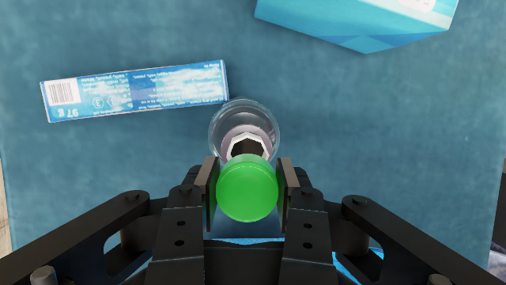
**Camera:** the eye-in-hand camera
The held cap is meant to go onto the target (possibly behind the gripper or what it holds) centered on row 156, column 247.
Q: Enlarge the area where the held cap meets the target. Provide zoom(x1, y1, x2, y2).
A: zoom(180, 100, 320, 240)
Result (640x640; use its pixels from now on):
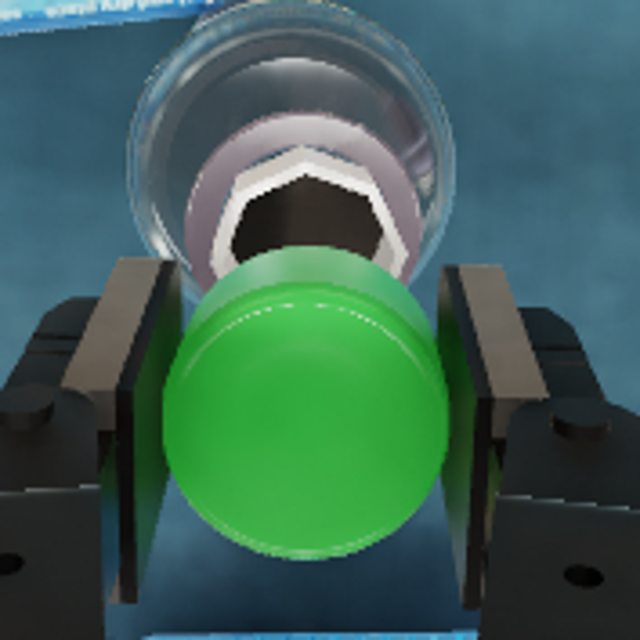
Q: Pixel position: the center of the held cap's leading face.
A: (309,372)
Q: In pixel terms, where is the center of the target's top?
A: (309,258)
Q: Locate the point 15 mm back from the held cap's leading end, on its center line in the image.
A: (306,415)
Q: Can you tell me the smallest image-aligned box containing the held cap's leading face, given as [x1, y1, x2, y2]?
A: [180, 246, 438, 494]
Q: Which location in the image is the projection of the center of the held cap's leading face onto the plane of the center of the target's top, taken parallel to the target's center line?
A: (303,333)
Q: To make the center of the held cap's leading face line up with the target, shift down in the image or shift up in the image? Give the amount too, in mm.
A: up, 10.0 mm
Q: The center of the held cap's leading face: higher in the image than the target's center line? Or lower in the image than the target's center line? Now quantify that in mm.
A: lower, 10.0 mm
